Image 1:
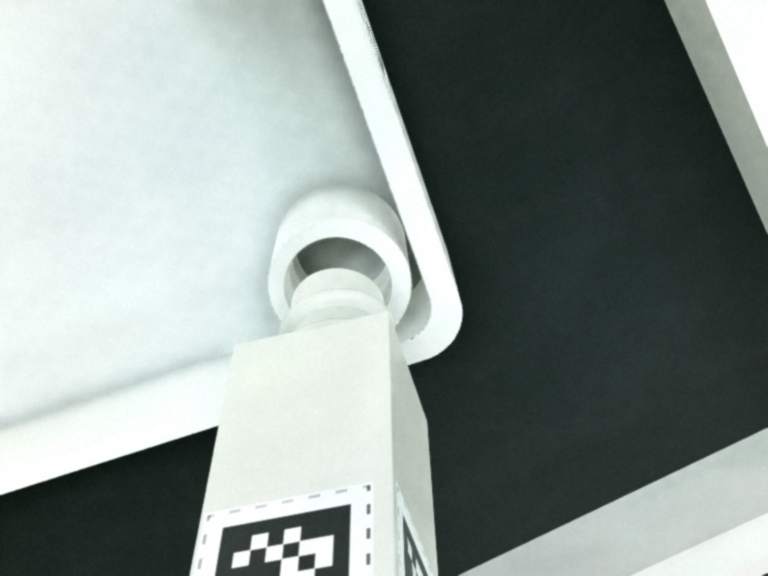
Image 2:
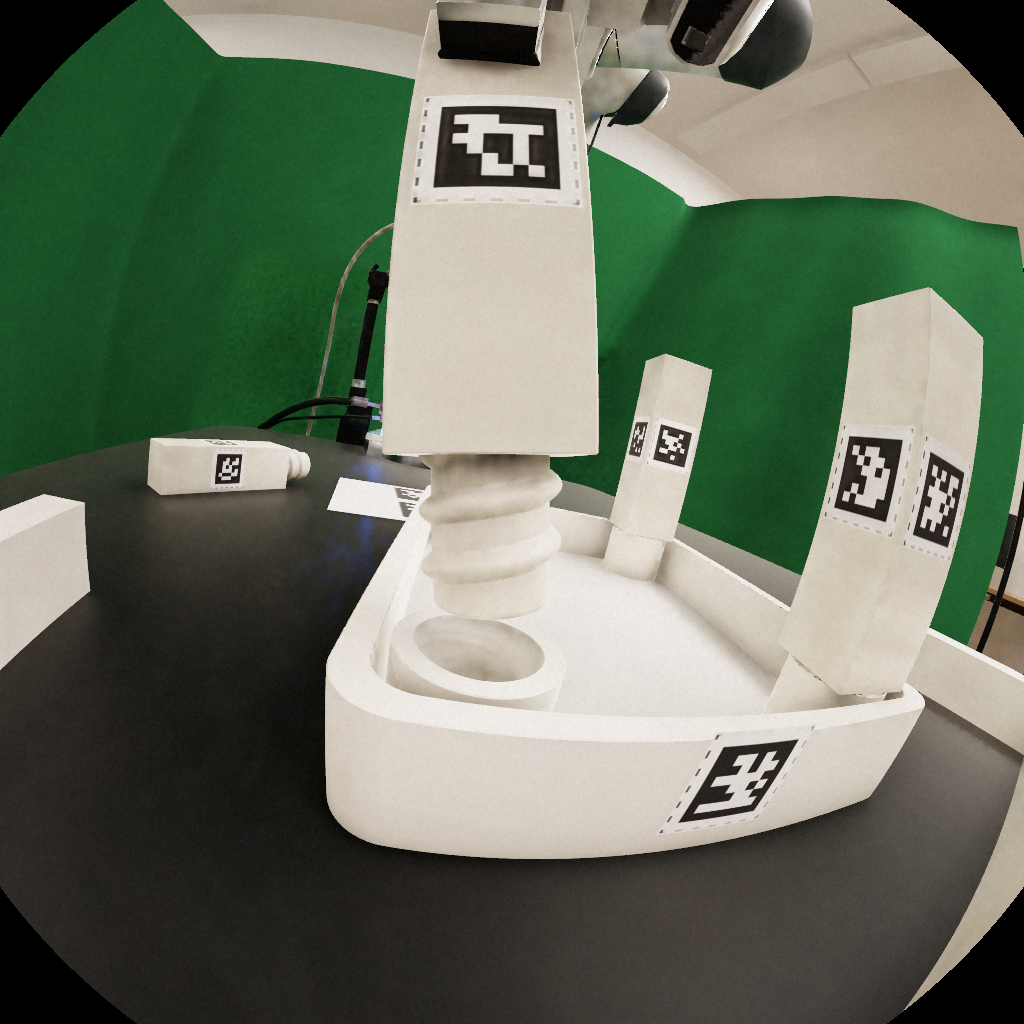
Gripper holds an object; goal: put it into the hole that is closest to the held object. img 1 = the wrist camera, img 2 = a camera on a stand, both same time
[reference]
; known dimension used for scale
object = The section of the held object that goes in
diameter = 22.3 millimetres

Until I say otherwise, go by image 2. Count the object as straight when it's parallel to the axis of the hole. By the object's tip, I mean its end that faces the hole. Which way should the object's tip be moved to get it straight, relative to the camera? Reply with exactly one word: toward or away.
away
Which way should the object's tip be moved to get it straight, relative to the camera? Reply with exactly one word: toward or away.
away
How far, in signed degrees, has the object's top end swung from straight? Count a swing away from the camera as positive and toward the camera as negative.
+3.6°
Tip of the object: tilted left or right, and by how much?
Right by 12.0°
